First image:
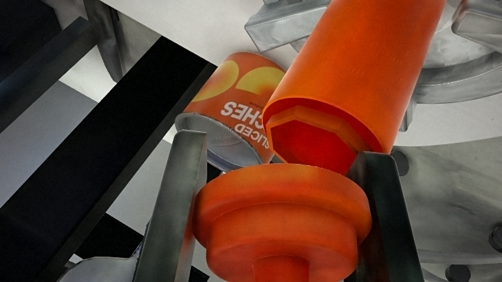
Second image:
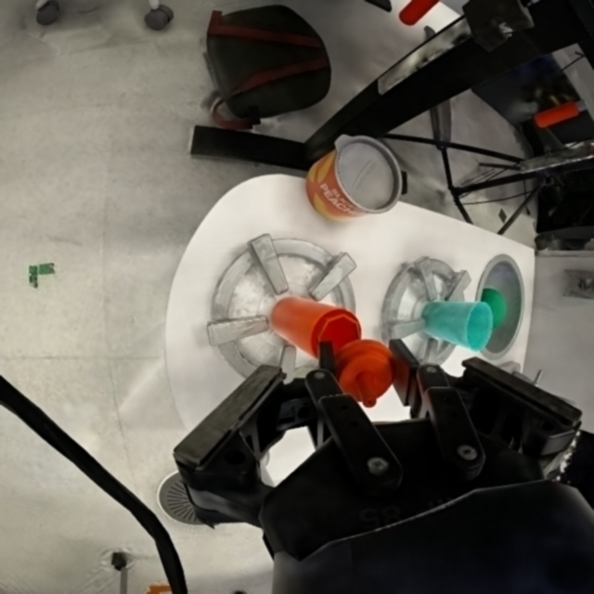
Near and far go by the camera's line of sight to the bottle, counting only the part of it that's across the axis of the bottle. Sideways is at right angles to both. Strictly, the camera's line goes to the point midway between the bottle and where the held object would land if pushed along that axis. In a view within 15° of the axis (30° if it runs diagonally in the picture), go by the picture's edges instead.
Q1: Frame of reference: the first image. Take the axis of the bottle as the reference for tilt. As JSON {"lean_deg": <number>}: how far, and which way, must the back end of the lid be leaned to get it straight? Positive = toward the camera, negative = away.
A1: {"lean_deg": -11}
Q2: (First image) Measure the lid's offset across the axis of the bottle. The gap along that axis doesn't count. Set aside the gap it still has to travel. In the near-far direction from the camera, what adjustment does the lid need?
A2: Move it farther from the camera.
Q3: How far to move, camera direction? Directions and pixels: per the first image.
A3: 11.9 mm away from the camera.
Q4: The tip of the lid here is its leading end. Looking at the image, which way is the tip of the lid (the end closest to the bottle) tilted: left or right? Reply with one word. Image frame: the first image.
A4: left
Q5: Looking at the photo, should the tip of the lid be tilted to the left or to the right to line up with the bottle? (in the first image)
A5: To the right.
